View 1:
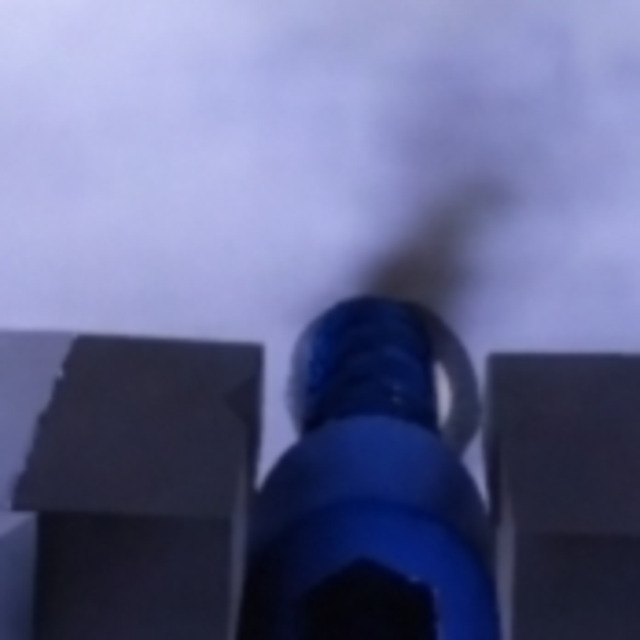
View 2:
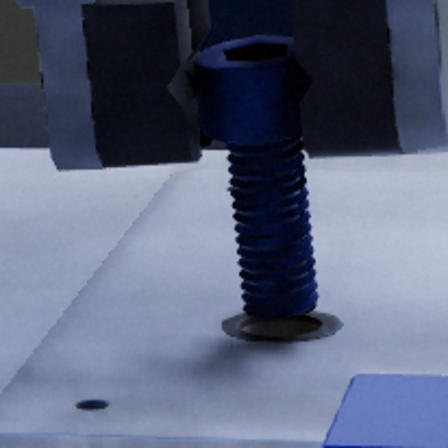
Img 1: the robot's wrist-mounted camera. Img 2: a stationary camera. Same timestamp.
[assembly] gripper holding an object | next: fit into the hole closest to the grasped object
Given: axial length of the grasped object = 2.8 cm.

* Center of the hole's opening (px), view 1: (383, 397)
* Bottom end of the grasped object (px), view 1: (371, 360)
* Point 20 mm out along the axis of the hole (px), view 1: (360, 614)
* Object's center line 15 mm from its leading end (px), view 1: (370, 488)
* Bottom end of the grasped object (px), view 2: (281, 307)
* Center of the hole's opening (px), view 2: (281, 325)
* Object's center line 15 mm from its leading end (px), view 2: (267, 172)
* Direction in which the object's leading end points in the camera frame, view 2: [0.12, 0.94, 0.33]
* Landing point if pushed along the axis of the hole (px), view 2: (282, 335)
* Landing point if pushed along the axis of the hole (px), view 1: (375, 334)

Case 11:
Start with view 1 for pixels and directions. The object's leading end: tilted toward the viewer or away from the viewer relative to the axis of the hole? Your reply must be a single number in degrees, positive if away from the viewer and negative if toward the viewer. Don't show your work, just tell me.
5

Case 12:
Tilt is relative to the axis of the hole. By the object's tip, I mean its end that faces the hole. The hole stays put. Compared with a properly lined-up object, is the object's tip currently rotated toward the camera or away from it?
The tip is rotated 5° away from the camera.

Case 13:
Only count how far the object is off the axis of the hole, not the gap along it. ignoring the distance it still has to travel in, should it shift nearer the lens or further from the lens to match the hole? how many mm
further from the lens, 3.9 mm

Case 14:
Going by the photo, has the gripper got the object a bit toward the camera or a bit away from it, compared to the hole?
A bit toward the camera, 3.9 mm.

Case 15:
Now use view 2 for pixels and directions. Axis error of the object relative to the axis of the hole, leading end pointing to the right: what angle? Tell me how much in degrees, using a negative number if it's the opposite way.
4

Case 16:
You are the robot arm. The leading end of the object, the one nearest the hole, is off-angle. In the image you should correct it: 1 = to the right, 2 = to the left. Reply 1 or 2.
2
